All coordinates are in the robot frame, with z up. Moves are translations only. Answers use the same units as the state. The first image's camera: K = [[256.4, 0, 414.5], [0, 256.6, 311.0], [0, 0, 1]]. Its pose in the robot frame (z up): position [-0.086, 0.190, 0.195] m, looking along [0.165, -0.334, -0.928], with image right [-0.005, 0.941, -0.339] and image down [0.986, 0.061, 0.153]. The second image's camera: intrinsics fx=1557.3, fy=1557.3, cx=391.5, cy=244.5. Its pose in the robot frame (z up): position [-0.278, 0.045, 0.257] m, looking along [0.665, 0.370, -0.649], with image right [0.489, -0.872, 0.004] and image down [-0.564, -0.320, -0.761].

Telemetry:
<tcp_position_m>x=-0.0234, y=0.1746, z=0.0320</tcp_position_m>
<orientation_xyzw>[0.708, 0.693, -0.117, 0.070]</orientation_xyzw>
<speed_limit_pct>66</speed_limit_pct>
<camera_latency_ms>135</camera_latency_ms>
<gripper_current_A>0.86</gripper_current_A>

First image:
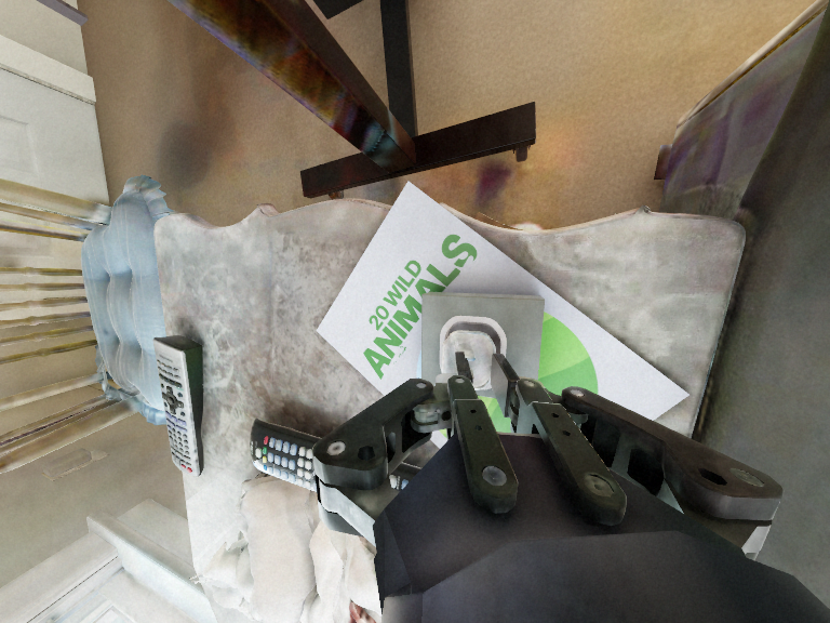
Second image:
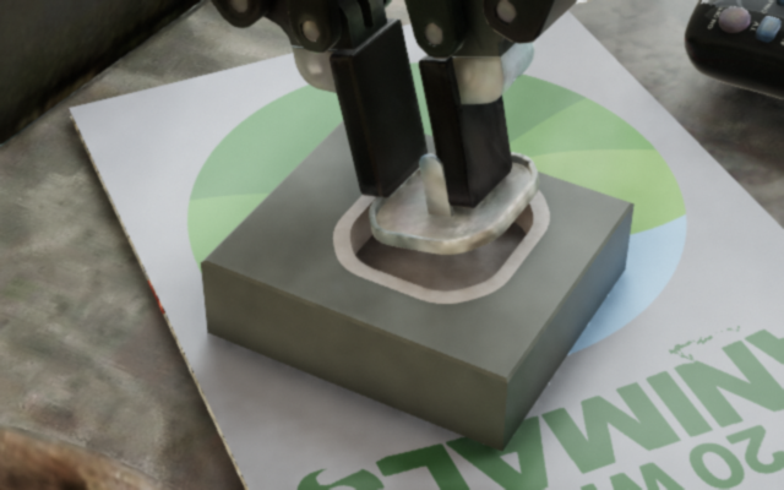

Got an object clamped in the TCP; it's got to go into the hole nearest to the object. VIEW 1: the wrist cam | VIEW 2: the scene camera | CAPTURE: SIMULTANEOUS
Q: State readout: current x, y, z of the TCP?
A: x=-0.0234, y=0.1746, z=0.0320

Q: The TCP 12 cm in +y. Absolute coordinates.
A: x=-0.0234, y=0.2946, z=0.0320

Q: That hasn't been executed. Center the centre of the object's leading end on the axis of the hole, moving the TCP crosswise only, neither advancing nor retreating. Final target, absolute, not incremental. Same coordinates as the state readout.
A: x=-0.0266, y=0.1762, z=0.0320
